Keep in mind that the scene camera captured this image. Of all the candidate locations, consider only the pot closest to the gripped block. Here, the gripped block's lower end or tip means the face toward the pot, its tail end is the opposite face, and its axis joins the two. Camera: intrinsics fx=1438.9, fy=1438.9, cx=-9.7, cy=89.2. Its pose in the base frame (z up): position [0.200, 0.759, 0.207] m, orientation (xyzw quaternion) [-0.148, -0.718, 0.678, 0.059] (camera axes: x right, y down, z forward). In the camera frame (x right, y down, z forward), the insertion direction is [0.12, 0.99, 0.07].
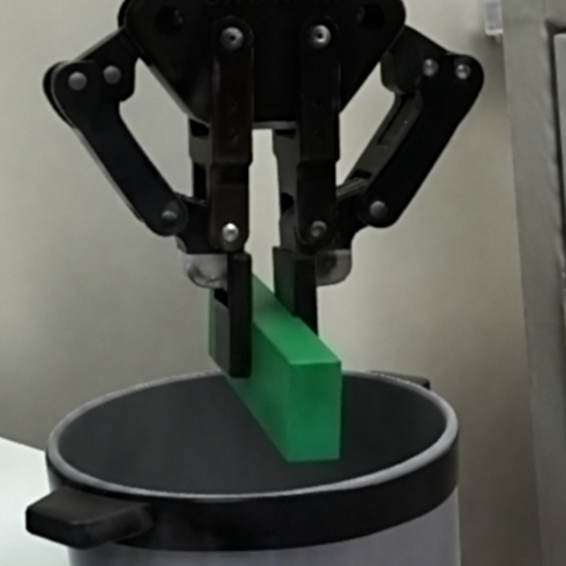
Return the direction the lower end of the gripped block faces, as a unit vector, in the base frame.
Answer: [0.07, -0.10, -0.99]
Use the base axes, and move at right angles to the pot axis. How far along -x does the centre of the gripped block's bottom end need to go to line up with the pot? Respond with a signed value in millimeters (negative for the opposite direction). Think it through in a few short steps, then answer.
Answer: Move right ≈ -6.9 mm, along [-0.90, 0.43, 0.00]
Move to the far side ≈ 7.7 mm, along [-0.43, -0.90, 0.00]
x: -6.9 × -0.9 + 7.7 × -0.43 = 2.9 mm
So: -2.9
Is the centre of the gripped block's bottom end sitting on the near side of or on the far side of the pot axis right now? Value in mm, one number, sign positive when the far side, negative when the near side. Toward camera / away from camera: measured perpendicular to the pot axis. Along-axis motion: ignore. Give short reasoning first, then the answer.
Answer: Lower end at (267, 402), pot at (246, 423)
Gap along the axis ≈ 8.6 mm
Pushed straight in, it lands at (270, 429)
Its miss has a component of 8.1 px to the near side
Scale that way ≈ 1.05 px/mm
Offset = 8.1 / 1.05 = 7.7 mm
So: -7.7
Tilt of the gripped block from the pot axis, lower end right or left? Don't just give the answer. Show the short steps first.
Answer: Lower end at (267, 402)
20 mm back along its center line: (267, 339)
If it were straight, that would be at (260, 338)
The difference has a component of 7.1 px right
At about 3.35 px/mm, that's 7.1 / 3.35 = 2.1 mm
Its tail end leans asin(2.1 / 20) = 6° that way, so its lower end points left
So: Left
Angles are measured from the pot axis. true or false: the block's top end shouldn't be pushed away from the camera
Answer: false
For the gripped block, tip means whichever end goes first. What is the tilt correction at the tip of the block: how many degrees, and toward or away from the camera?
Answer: 4° toward the camera
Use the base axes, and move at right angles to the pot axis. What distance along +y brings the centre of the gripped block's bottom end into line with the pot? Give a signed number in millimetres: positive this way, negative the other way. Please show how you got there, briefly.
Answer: Move right ≈ -6.9 mm, along [-0.90, 0.43, 0.00]
Move to the far side ≈ 7.7 mm, along [-0.43, -0.90, 0.00]
y: -6.9 × 0.43 + 7.7 × -0.9 = -9.9 mm
So: -9.9
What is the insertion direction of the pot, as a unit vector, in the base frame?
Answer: [0.00, 0.00, -1.00]
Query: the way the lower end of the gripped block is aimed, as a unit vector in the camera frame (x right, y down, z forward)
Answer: [0.02, 0.99, 0.15]
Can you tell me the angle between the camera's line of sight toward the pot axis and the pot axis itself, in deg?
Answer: 72
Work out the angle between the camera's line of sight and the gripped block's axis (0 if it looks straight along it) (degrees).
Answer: 69
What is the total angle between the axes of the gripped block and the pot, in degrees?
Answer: 7
